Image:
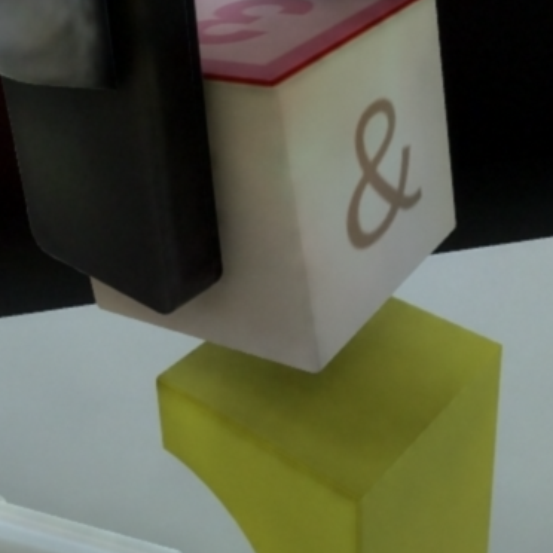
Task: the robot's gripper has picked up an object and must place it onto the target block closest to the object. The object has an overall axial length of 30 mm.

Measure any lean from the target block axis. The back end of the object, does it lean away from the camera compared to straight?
Yes
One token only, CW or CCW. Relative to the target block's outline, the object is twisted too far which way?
CCW
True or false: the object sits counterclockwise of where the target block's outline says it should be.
True.
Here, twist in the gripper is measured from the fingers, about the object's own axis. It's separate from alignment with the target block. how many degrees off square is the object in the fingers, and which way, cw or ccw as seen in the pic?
6° ccw
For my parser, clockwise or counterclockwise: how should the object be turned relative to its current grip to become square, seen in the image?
clockwise
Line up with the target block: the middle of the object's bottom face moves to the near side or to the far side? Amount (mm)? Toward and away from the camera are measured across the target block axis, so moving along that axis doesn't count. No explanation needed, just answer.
5.5 mm to the near side
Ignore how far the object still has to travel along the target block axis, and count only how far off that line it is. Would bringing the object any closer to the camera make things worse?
No
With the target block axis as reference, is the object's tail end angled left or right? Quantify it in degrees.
6° left
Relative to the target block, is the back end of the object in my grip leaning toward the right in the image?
No
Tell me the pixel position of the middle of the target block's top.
[333, 360]
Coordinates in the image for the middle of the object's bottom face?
[283, 267]
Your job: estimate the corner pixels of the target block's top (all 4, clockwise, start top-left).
[150, 379], [316, 258], [506, 342], [358, 504]
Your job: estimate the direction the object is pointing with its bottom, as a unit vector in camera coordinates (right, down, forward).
[0.11, 0.94, 0.33]
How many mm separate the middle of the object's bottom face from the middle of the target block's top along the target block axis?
9.2 mm
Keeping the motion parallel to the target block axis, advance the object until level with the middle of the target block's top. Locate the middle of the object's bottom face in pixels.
[286, 332]
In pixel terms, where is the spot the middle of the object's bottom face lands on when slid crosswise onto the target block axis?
[332, 294]
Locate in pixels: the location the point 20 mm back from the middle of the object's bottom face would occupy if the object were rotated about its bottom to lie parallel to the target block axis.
[277, 111]
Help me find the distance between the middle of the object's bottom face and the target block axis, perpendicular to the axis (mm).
7.7
